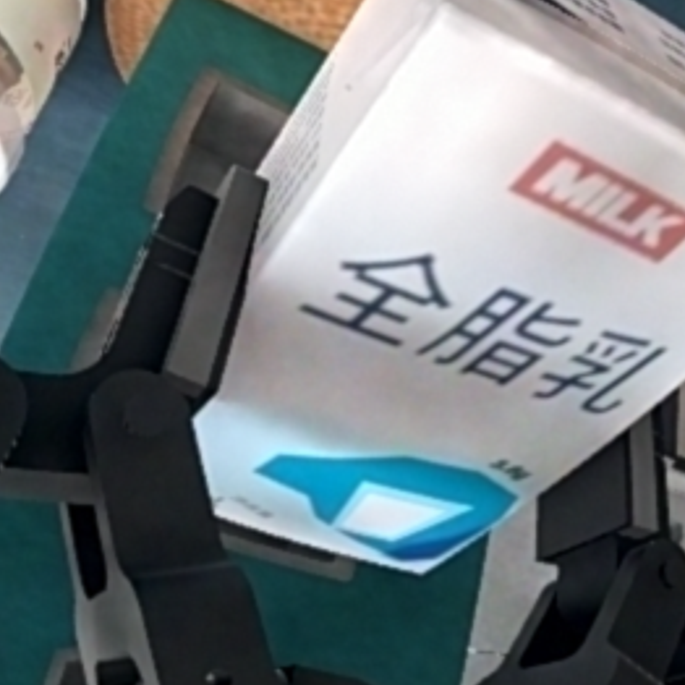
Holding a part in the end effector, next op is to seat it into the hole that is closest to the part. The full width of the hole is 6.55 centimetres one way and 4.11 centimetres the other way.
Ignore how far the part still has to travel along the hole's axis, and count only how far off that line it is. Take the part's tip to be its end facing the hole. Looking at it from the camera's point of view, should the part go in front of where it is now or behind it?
front

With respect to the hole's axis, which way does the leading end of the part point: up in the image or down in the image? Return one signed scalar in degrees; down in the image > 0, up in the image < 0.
+14

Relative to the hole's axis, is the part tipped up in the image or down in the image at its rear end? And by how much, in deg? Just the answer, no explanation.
up, 14°

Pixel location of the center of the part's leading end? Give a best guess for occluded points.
(289, 452)

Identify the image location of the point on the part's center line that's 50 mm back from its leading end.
(421, 312)

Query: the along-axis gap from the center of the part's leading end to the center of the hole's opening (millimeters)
21 mm

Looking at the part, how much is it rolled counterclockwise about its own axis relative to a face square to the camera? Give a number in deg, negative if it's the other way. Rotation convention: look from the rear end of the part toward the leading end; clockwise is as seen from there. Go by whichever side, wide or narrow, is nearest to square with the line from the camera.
+29

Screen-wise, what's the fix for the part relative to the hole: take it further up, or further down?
Take it further up on the screen.

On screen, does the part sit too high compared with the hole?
No

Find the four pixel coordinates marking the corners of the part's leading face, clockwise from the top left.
(166, 320), (425, 422), (422, 579), (117, 481)

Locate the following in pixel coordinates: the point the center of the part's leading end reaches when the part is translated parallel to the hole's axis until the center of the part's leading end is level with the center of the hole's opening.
(256, 464)

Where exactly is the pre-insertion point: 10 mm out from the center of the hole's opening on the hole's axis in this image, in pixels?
(239, 433)

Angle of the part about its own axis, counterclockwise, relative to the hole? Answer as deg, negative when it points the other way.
0

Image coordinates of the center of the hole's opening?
(225, 440)

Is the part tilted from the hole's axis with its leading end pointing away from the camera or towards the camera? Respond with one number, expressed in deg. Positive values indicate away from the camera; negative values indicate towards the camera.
-14

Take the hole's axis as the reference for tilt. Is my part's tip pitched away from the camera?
No.

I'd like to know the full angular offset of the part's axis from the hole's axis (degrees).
20°
